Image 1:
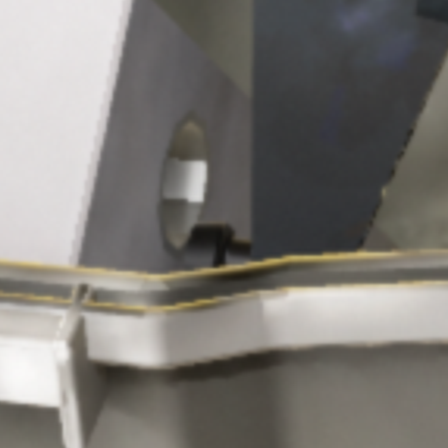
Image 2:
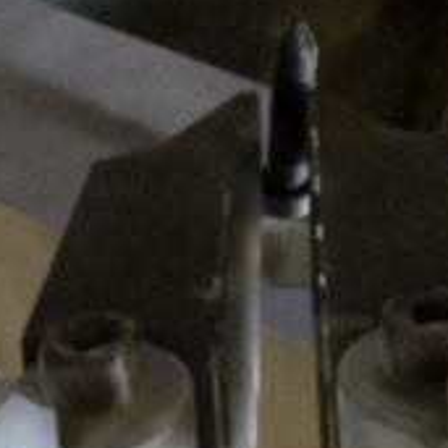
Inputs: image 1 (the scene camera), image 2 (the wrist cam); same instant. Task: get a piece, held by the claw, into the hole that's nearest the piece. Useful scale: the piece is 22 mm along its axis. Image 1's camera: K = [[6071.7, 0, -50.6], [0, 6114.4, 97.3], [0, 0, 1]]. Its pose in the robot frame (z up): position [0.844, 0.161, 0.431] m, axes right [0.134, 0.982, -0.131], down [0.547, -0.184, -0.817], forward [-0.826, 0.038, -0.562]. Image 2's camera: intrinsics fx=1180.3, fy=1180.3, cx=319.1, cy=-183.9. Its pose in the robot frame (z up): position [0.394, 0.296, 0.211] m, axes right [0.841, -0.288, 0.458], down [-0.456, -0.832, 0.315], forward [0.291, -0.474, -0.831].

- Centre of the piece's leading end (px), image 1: (193, 259)
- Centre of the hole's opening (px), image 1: (184, 184)
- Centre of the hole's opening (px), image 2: (284, 248)
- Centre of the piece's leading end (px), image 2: (284, 201)
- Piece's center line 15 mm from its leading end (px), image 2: (292, 79)
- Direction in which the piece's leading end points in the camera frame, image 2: [-0.07, 0.96, 0.28]
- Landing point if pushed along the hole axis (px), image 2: (282, 210)
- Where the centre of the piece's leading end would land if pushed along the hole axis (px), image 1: (181, 258)

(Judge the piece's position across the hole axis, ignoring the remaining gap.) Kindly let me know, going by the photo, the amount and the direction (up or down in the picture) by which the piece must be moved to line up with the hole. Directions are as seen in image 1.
Up, 6 mm

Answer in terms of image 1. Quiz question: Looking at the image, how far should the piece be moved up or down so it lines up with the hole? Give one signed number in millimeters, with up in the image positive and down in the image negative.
+6 mm

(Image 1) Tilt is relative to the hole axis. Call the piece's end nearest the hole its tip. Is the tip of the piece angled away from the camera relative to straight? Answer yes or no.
no

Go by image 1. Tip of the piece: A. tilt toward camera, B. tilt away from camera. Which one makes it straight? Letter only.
B

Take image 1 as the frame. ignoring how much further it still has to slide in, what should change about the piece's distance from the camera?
make it closer

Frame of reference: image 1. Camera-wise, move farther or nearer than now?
Nearer
